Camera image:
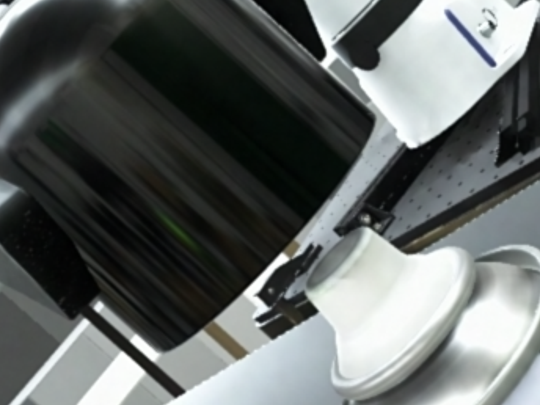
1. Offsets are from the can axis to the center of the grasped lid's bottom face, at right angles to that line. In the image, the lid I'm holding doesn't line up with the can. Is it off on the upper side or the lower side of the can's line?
lower
